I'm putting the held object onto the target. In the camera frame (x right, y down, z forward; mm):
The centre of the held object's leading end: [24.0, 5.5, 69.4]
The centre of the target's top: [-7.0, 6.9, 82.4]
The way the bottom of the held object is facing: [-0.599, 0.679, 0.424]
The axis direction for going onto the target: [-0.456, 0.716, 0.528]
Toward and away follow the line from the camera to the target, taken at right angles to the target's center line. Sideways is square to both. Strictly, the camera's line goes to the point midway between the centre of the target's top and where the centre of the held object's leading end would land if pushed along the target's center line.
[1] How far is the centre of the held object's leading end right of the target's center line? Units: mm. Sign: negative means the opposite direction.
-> 25
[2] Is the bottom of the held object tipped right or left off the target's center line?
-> Left
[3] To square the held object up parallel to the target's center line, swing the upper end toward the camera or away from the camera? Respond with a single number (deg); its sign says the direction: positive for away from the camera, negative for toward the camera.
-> -7.7
